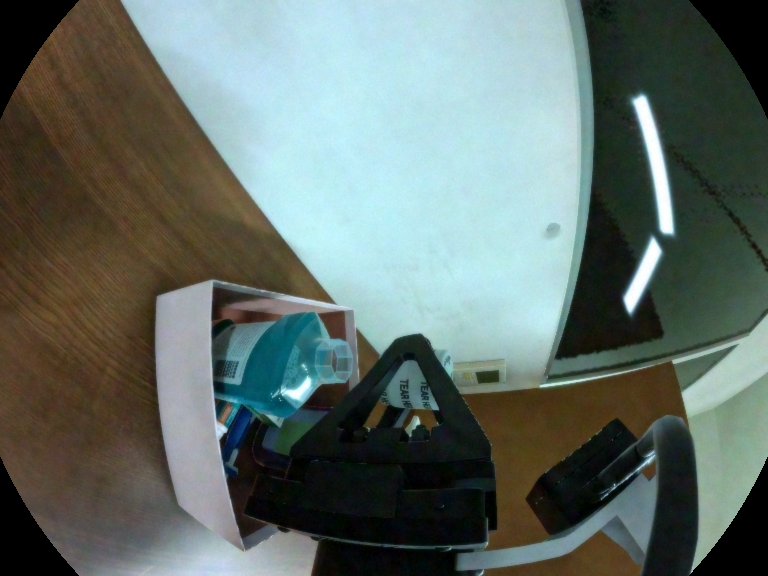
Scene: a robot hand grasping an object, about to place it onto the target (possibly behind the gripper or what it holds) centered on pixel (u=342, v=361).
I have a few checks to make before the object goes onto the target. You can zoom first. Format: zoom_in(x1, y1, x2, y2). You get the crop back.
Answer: zoom_in(290, 300, 450, 460)
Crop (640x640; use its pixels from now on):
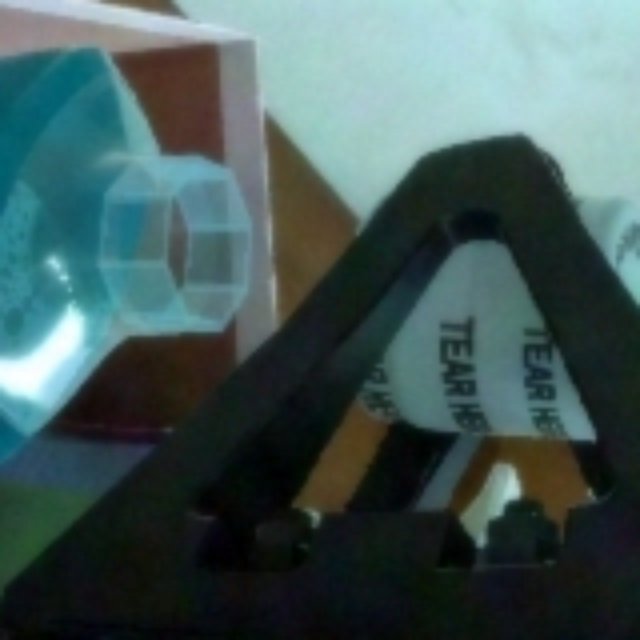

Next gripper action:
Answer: Swing the object's tail end 5° toward the top of the picture and 3° further from the camera, pivoting on its leading end. Move the object 8.4 mm toward the top of the picture. Then guide it straight on.

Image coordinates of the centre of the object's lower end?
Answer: [389, 303]

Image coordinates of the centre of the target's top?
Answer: [209, 245]

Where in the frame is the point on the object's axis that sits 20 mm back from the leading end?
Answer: [532, 313]

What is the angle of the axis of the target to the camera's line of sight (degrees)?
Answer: 59°

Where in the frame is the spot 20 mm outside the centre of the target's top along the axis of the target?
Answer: [334, 243]

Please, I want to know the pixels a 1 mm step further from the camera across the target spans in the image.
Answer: 3.5

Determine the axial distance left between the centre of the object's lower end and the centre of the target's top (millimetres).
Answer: 28.5 mm

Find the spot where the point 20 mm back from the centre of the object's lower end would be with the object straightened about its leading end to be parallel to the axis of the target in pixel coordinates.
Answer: [534, 299]

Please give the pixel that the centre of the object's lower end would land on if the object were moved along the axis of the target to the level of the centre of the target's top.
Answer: [206, 302]

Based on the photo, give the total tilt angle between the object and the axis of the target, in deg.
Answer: 6°
